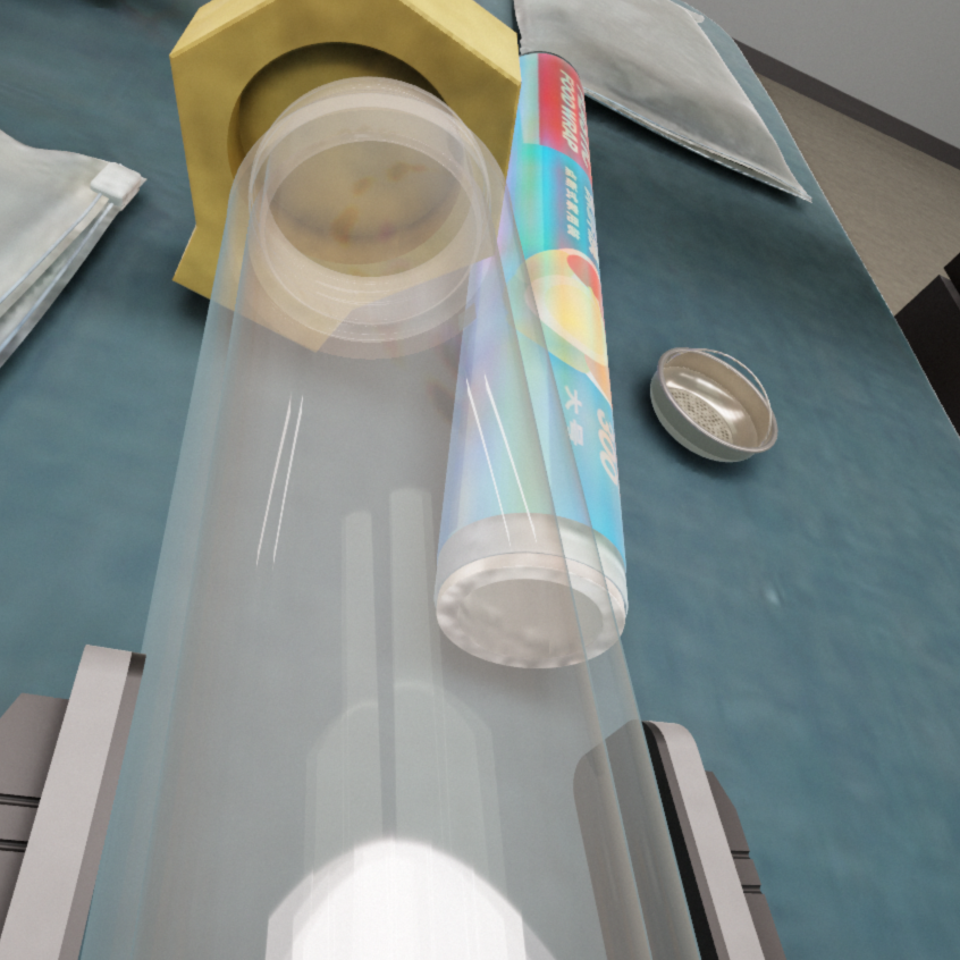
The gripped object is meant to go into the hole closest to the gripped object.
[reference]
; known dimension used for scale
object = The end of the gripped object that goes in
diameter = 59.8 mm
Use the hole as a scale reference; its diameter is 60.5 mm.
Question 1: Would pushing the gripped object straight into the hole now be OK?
No. Tilt the gripped object's tail end 6 degrees left, pivoting on its leading end. Shift the gripped object 7.3 mm left and 2.8 mm towards the camera. Then guide it straight in.
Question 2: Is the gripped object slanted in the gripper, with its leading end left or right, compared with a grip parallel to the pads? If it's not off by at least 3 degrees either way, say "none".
none
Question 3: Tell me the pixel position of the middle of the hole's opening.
(345, 165)
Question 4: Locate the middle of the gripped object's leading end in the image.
(370, 189)
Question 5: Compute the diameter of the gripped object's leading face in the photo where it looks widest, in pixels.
228
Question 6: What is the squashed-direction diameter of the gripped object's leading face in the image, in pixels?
207
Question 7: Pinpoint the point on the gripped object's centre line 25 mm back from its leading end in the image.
(371, 244)
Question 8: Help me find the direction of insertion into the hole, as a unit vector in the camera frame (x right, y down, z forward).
[0.05, -0.73, 0.68]
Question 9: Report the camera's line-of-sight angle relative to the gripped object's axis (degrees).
30
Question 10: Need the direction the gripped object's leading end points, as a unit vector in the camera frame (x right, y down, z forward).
[-0.05, -0.73, 0.68]
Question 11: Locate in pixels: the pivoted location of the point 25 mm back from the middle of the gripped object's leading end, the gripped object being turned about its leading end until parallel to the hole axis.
(361, 244)
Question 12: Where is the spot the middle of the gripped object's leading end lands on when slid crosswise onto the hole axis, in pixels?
(344, 173)
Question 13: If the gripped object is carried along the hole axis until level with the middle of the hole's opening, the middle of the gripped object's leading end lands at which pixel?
(371, 181)
